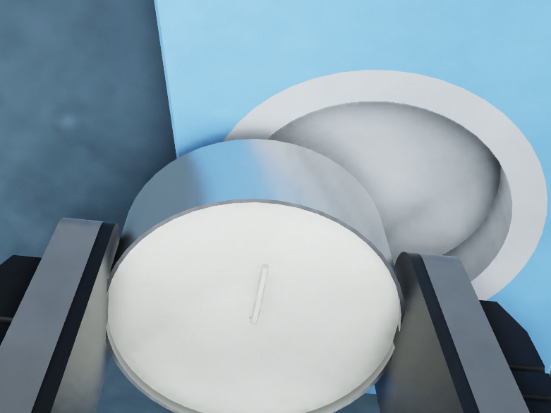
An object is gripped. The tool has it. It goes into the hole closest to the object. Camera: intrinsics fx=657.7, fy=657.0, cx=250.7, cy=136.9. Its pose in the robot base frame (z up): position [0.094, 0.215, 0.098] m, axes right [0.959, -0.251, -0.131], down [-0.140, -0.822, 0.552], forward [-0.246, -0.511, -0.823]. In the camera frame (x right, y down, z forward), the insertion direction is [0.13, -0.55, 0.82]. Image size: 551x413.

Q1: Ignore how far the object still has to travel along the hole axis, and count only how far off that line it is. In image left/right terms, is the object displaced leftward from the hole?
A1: Yes

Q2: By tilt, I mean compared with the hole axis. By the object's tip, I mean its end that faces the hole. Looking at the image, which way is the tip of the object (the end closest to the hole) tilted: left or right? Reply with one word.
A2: left

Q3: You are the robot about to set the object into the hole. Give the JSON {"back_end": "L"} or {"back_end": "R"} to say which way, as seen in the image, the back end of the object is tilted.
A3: {"back_end": "R"}

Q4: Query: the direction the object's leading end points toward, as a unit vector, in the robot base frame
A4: [-0.14, -0.08, -0.99]

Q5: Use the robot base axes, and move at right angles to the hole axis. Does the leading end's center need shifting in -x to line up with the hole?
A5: No

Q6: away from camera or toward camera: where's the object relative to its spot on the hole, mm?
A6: away from camera, 4 mm

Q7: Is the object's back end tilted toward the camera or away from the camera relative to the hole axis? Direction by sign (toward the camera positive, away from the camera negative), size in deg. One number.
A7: +7

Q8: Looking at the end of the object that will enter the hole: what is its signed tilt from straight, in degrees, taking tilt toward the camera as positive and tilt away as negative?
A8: -7°

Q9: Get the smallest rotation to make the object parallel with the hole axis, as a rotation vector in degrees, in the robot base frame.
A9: [4, -8, 0]

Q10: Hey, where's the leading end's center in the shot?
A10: [253, 252]

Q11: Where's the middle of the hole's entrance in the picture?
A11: [369, 217]

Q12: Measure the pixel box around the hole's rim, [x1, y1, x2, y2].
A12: [235, 101, 512, 310]

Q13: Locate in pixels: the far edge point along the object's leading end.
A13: [251, 349]

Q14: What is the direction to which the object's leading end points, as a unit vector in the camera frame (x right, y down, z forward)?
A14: [0.01, -0.46, 0.89]

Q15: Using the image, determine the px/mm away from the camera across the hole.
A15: 5.2

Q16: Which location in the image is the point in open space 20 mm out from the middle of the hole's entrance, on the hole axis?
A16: [372, 324]

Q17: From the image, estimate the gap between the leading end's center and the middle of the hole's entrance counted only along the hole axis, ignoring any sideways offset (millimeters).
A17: 6 mm

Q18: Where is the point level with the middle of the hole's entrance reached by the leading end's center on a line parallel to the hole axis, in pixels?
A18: [258, 227]
